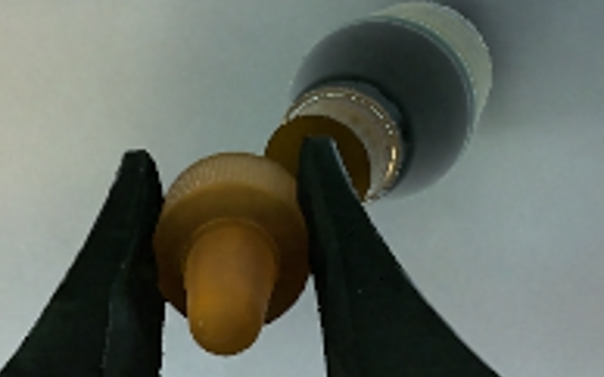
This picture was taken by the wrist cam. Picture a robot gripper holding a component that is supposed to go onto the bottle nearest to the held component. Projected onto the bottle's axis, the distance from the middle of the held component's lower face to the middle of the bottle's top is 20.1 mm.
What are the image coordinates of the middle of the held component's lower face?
(235, 222)
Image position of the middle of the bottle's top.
(315, 170)
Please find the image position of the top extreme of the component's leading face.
(234, 150)
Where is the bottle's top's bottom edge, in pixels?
(315, 224)
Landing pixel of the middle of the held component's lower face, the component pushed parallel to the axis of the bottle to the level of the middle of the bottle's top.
(267, 194)
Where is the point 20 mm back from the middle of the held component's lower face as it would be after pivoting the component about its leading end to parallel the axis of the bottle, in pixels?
(195, 257)
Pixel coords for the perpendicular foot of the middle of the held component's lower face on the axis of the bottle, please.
(288, 196)
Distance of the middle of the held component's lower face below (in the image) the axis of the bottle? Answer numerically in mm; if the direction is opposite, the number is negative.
6.9
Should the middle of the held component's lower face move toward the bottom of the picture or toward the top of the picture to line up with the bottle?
Up
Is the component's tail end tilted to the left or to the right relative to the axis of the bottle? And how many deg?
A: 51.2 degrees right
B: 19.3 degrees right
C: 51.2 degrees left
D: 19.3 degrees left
B
